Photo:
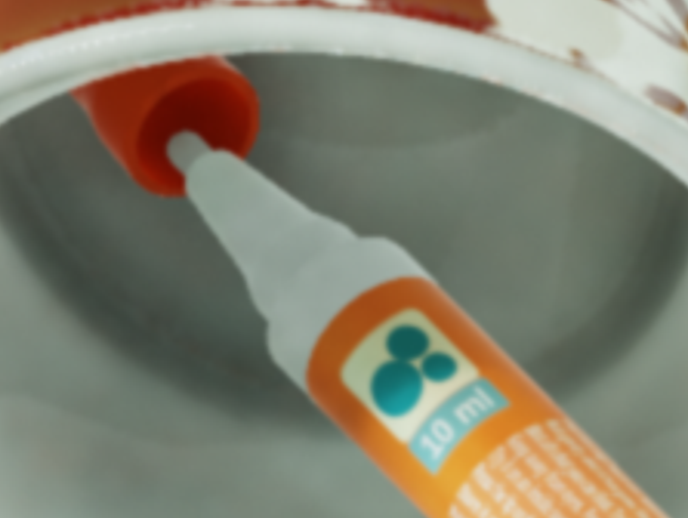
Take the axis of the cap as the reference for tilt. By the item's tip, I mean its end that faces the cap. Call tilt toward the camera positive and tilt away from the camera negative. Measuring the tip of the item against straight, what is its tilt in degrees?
-2°

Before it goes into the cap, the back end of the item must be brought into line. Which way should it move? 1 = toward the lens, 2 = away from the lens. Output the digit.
2

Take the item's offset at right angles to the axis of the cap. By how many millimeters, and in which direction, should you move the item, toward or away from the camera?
3 mm away from the camera

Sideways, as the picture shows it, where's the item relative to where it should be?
Too far left

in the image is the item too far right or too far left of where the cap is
too far left
